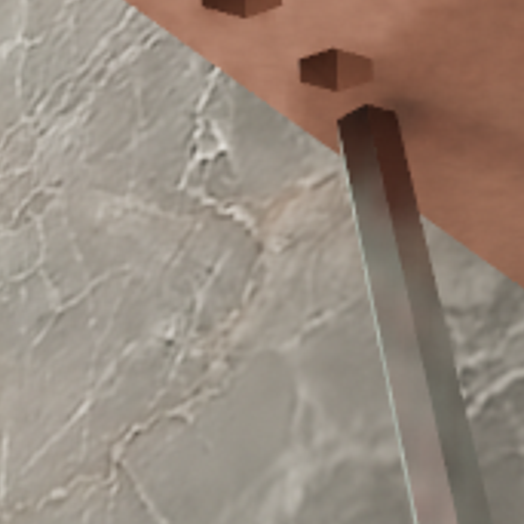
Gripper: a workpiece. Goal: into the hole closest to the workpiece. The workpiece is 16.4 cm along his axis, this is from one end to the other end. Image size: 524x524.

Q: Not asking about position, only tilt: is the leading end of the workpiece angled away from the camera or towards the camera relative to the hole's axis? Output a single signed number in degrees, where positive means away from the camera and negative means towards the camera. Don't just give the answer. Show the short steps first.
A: If it were straight, the workpiece would be seen about 61° from end-on
It's seen about 47° from end-on
Its tail end leans 61 - 47 = 14° towards the camera, so its leading end points away from the camera
=> 14
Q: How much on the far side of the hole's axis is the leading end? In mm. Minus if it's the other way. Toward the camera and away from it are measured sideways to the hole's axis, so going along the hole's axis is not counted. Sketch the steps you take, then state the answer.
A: Leading end at (367, 127), hole at (335, 70)
Gap along the axis ≈ 3.0 mm
Pushed straight in, it lands at (365, 93)
Its miss has a component of 23.3 px away from the camera
Scale that way ≈ 6.66 px/mm
Offset = 23.3 / 6.66 = 3.5 mm
=> 3.5
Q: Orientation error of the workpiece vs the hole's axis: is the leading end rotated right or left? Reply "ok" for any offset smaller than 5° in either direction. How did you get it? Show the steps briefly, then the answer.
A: Leading end at (367, 127)
30 mm back along its center line: (440, 462)
If it were straight, that would be at (380, 514)
The difference has a component of 58.3 px right
At about 15.13 px/mm, that's 58.3 / 15.13 = 3.9 mm
Its tail end leans asin(3.9 / 30) = 7° that way, so its leading end points left
=> Left
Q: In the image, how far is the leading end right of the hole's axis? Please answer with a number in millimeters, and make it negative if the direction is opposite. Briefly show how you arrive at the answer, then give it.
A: Leading end at (367, 127), hole at (335, 70)
Gap along the axis ≈ 3.0 mm
Pushed straight in, it lands at (365, 93)
Its miss has a component of 29.5 px right
Scale that way ≈ 13.18 px/mm
Offset = 29.5 / 13.18 = 2.2 mm
=> 2.2
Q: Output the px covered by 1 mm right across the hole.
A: 13.4
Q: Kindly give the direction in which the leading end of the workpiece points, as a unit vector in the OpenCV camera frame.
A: [-0.21, -0.76, 0.61]
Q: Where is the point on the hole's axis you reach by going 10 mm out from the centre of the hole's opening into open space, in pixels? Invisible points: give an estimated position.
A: (338, 189)
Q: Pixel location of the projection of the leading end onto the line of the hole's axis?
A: (336, 105)
